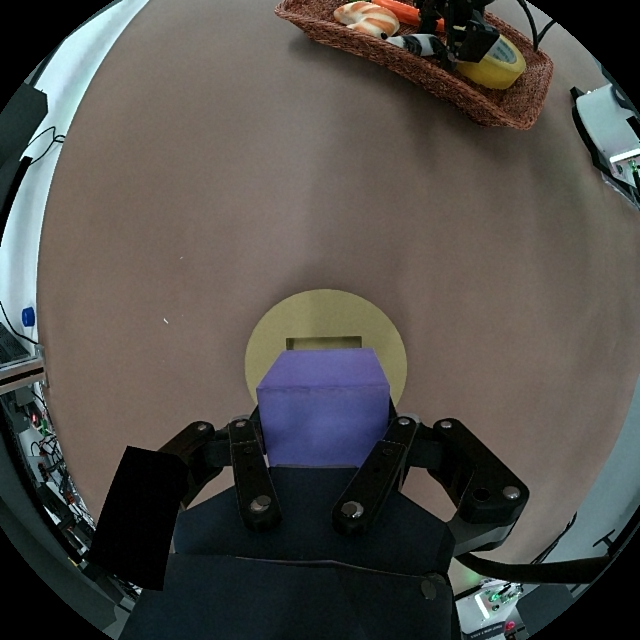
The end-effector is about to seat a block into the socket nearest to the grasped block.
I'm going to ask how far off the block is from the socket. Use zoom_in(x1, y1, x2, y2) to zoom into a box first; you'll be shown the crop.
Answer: zoom_in(230, 300, 420, 490)
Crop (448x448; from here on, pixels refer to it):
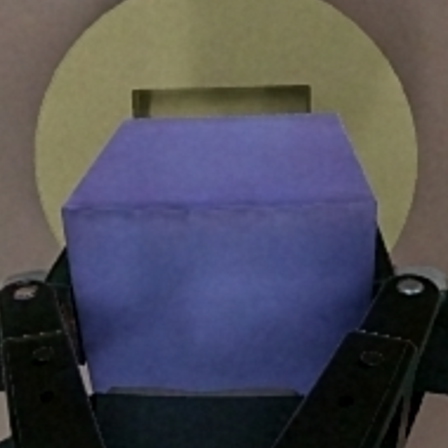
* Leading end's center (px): (233, 215)
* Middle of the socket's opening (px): (223, 174)
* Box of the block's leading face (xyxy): [122, 111, 337, 301]
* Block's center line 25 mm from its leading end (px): (230, 256)
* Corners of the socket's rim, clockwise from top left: (131, 89), (310, 84), (310, 252), (142, 254)
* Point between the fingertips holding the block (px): (232, 245)
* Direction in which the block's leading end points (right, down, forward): [0.07, -0.17, 0.98]
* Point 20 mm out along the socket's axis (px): (220, 192)

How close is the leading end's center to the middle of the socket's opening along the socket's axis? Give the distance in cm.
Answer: Hard to tell from this far: roughly 4.20 to 6.60 cm. A closer look would settle it.
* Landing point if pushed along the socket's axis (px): (237, 163)
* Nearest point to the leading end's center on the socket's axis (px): (215, 228)

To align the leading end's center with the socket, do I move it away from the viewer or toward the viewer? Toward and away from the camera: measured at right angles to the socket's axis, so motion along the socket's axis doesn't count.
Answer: Away

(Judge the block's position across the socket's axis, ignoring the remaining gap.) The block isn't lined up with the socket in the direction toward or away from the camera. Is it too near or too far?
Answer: Too near

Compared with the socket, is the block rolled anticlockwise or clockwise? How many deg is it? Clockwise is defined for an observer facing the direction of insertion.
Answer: 0.5° anticlockwise

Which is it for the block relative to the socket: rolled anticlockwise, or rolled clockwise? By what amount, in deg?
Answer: 0.5° anticlockwise

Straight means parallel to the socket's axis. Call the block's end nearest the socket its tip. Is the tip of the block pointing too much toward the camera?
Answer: Yes

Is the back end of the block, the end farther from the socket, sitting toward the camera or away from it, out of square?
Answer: Away from it
